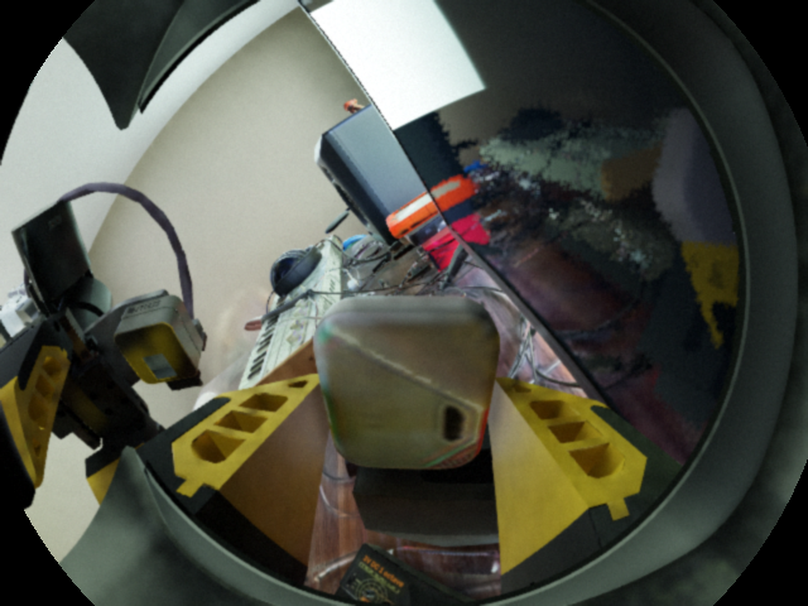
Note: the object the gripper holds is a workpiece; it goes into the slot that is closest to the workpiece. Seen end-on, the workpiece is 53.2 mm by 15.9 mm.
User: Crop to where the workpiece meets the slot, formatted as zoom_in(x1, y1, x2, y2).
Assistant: zoom_in(230, 146, 690, 606)
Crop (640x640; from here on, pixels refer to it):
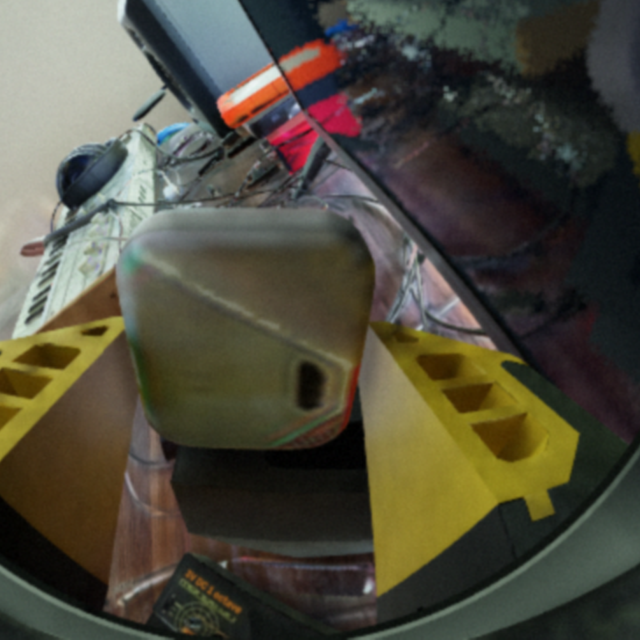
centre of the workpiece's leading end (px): (247, 432)
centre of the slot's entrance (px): (357, 444)
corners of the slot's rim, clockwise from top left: (266, 418), (436, 417), (447, 463), (263, 467)
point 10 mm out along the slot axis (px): (365, 427)
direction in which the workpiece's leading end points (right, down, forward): [0.01, 0.93, 0.38]
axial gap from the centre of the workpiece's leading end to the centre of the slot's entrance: 4.6 mm
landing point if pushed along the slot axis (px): (246, 439)
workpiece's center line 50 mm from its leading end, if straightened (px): (250, 301)

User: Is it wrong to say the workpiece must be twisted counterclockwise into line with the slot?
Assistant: Yes

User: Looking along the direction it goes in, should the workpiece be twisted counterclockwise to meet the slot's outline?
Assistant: No.

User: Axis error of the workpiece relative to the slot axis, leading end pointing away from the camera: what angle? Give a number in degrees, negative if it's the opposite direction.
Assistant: -7

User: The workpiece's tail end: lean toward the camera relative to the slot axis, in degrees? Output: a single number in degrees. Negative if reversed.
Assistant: -7

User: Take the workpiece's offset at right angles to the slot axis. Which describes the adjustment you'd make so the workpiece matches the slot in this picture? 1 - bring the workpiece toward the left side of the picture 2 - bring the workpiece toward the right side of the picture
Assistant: 2

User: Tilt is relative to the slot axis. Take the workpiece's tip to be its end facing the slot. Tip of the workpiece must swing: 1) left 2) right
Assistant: 1

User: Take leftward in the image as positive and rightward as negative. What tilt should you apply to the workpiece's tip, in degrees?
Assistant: 3°
